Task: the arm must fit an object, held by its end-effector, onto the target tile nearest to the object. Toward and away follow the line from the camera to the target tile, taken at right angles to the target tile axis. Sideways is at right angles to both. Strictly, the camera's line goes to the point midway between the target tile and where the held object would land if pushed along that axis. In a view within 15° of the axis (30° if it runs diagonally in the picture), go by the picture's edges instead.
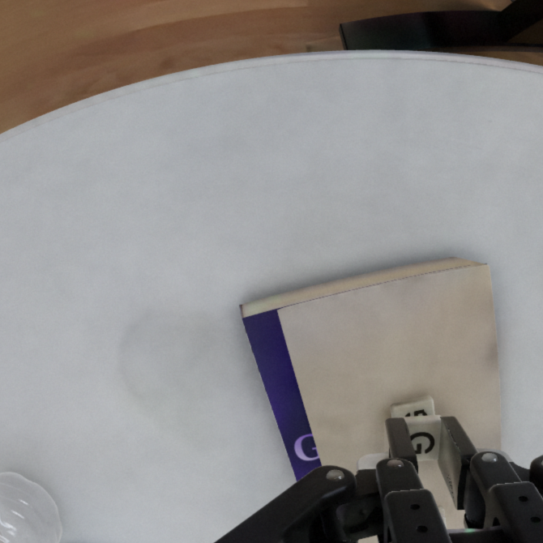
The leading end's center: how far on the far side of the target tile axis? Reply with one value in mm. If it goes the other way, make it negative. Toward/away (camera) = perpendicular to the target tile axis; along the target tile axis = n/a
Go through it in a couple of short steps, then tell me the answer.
Leading end at [418, 435], target tile at [415, 422]
Gap along the axis ≈ 14.7 mm
Pushed straight on, it lands at [410, 419]
Its miss has a component of 4.9 px to the near side
Scale that way ≈ 1.9 px/mm
Offset = 4.9 / 1.9 = 2.6 mm
=> -2.6

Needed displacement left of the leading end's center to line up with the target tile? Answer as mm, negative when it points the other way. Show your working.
Leading end at [418, 435], target tile at [415, 422]
Gap along the axis ≈ 14.7 mm
Pushed straight on, it lands at [410, 419]
Its miss has a component of 3.3 px left
Scale that way ≈ 2.24 px/mm
Offset = 3.3 / 2.24 = 1.5 mm
=> -1.5

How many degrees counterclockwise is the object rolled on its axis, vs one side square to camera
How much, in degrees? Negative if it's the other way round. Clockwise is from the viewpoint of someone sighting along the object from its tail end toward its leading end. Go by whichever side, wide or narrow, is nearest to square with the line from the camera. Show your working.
Across its leading end, its midline runs from [395, 437] to [440, 434]
Square to the camera, that would run from [396, 442] to [440, 429]
So it's rolled about 16° clockwise
=> -16

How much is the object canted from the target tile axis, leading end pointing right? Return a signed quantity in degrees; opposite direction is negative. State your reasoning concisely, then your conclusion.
Leading end at [418, 435]
10 mm back along its center line: [422, 449]
If it were straight, that would be at [424, 448]
The difference has a component of 2.1 px left
At about 2.53 px/mm, that's 2.1 / 2.53 = 0.8 mm
Its tail end leans asin(0.8 / 10) = 5° that way, so its leading end points right
=> 5

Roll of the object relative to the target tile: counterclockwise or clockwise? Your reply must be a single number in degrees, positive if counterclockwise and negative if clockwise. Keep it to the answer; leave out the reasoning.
-8

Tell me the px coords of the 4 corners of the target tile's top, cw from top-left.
[391, 408], [433, 398], [437, 435], [397, 444]

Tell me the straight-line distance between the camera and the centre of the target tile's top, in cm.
19.2 cm

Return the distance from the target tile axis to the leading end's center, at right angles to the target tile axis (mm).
3.0 mm
